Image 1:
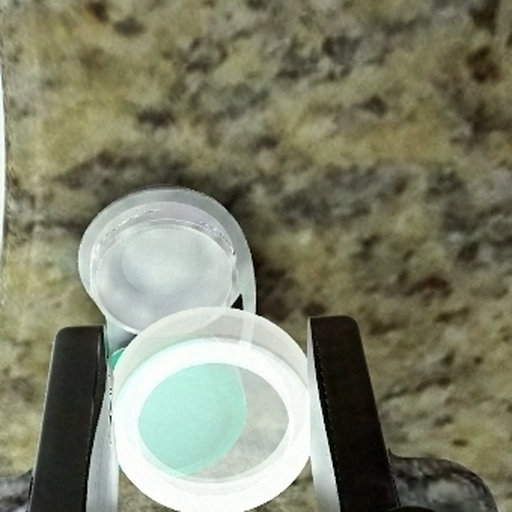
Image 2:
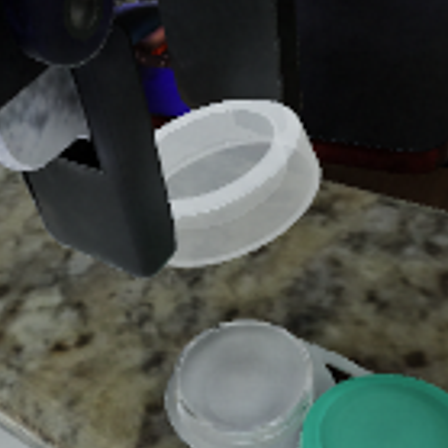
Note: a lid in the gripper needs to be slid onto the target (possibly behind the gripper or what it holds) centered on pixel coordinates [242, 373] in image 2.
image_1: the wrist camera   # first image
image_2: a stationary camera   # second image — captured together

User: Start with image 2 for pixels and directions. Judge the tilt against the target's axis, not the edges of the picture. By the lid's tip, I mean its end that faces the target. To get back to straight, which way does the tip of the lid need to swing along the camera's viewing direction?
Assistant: Away from the camera

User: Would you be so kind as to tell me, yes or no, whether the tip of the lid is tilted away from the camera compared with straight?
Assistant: No

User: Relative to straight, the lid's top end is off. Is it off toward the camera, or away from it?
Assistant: away

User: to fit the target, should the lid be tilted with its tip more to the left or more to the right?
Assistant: left

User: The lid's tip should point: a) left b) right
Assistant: a

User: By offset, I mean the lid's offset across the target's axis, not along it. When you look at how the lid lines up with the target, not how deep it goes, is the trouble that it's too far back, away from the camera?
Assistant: Yes
